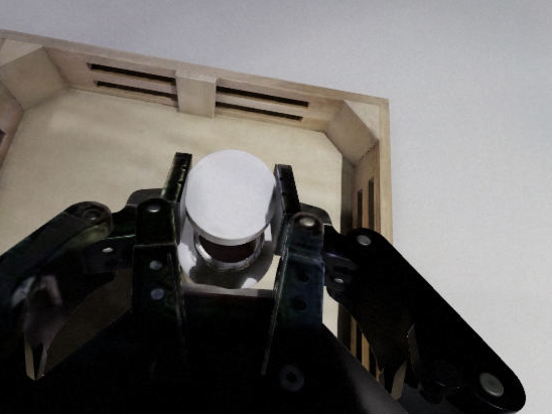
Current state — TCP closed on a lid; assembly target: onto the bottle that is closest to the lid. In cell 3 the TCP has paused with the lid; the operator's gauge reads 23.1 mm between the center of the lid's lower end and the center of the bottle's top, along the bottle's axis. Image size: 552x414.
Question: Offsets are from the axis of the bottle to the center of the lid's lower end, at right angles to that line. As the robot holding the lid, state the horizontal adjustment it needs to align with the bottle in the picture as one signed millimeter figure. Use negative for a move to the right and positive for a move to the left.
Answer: -3.2 mm

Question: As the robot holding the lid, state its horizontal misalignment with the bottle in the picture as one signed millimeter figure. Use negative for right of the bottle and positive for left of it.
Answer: +3.2 mm

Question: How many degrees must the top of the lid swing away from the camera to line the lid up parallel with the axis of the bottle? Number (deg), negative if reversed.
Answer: 2

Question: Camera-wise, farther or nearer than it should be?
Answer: Farther

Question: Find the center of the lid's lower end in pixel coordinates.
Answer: [230, 200]

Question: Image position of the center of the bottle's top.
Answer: [230, 231]

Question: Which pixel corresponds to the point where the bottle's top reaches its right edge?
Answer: [264, 239]

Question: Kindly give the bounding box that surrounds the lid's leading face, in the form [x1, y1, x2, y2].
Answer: [184, 159, 274, 245]

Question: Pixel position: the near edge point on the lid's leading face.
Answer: [219, 244]

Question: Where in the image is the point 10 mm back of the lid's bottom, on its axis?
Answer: [231, 193]

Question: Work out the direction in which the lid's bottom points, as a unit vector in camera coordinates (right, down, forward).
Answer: [-0.11, 0.31, 0.94]

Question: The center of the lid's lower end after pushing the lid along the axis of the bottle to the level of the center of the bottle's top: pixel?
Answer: [227, 216]
